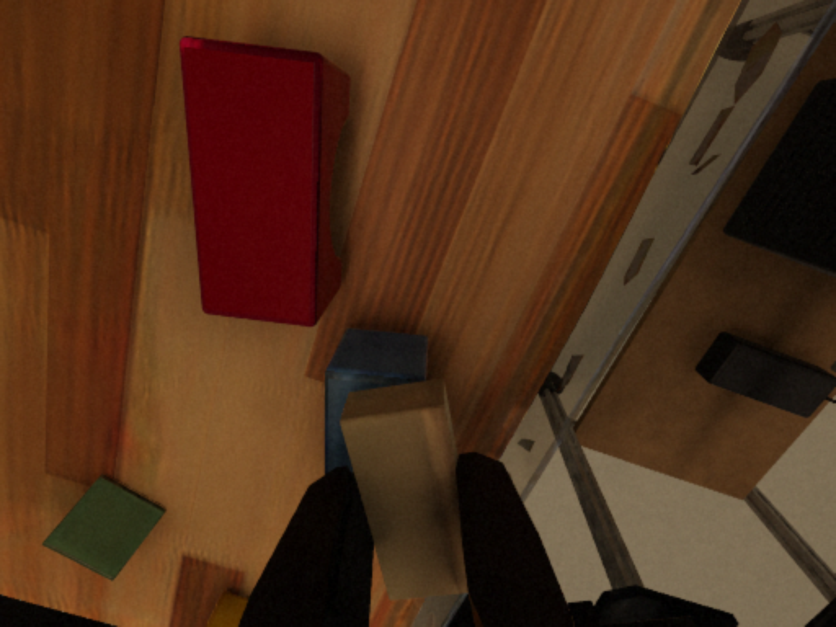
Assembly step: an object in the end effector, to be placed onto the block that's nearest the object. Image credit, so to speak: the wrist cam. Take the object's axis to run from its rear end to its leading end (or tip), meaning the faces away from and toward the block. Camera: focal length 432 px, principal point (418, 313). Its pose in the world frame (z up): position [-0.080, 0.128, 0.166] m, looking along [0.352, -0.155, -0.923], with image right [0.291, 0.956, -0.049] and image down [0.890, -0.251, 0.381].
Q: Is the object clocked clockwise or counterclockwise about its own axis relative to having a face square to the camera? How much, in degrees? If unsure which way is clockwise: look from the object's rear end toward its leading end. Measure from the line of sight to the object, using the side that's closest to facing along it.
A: counterclockwise, 14°

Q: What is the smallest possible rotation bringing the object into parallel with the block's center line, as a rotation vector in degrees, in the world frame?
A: [1, 3, 0]

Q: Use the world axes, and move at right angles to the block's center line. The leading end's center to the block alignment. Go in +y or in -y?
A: -y

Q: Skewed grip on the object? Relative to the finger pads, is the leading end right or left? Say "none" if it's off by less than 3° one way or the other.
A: none

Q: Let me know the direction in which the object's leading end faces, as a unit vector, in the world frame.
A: [0.06, -0.03, -1.00]

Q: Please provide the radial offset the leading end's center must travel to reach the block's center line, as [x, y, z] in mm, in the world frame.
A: [-4.7, -13.0, 0.0]

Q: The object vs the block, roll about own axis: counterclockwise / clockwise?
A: counterclockwise

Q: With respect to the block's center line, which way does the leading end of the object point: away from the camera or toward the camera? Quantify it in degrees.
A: away, 4°
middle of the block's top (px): (370, 464)
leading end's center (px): (416, 477)
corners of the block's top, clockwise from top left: (322, 371), (427, 381), (409, 542), (322, 533)
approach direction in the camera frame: [0.05, -0.38, 0.92]
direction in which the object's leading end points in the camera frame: [0.04, -0.32, 0.95]
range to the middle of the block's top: 13.4 cm
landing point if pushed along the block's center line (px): (417, 468)
